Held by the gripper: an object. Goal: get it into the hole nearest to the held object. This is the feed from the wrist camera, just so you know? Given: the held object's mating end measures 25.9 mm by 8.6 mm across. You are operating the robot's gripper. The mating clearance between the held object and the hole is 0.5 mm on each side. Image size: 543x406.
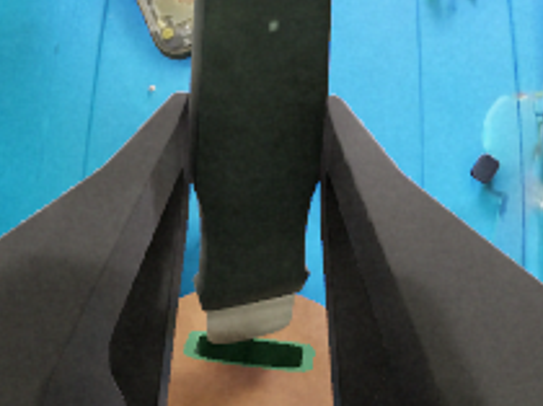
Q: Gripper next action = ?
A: Swing the object's back end 11° away from the camera, pivoting on its leading end. Turn it 26° clockwise, as seen from its back end. Shift the object 1 mm away from the camera. Then guide it straight in.

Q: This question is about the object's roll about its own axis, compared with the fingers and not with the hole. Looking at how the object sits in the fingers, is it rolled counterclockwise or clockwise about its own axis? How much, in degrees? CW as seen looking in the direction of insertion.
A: Counterclockwise, 19°

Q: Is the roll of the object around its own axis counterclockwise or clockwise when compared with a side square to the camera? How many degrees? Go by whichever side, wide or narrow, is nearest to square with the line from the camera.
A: Counterclockwise, 19°
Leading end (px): (249, 338)
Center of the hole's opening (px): (249, 351)
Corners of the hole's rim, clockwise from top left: (200, 332), (303, 345), (301, 369), (192, 356)
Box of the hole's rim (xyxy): [192, 332, 303, 369]
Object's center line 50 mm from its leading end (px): (256, 184)
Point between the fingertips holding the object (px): (256, 118)
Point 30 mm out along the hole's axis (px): (254, 256)
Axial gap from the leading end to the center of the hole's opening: 5 mm
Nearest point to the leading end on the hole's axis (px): (249, 336)
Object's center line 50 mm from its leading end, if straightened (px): (259, 160)
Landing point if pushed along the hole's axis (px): (248, 352)
